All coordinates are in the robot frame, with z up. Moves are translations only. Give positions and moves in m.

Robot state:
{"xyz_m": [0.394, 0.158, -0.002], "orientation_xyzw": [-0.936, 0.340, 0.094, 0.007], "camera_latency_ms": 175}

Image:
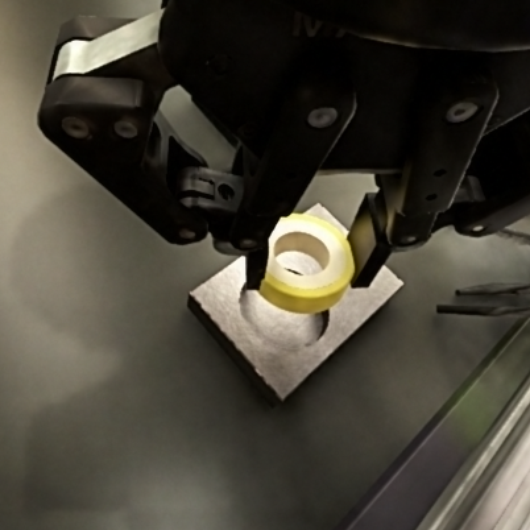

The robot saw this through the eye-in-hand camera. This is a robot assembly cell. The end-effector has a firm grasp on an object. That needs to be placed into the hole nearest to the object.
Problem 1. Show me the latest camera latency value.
175 ms
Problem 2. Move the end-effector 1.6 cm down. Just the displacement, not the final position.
[0.000, 0.000, -0.016]
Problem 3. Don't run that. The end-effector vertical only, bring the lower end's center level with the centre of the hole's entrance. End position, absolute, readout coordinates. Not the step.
[0.394, 0.158, -0.030]
